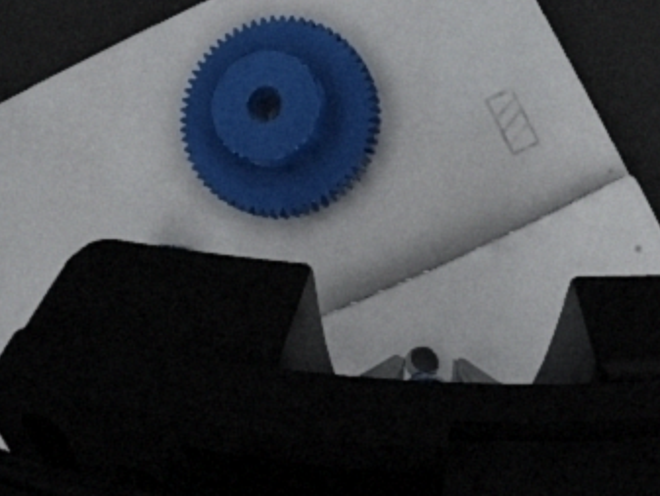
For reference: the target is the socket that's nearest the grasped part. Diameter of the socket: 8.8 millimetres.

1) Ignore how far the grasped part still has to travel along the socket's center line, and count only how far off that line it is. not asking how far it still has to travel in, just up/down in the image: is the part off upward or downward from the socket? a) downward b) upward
a

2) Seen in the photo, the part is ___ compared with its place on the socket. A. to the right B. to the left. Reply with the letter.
A

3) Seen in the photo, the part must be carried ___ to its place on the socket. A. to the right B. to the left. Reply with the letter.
B
